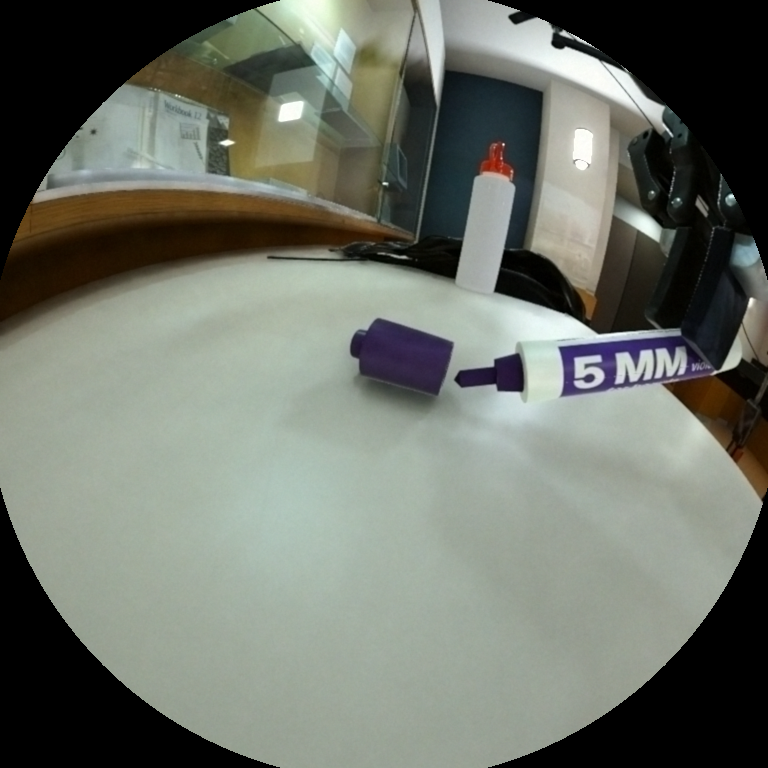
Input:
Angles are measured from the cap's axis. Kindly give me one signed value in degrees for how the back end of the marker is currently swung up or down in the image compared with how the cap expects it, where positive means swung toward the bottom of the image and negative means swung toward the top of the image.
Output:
-23.5°

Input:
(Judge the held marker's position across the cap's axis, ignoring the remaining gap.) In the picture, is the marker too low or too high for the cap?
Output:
It's too low in the picture.

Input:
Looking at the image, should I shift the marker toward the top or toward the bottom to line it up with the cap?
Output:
Shift it toward the top of the image.
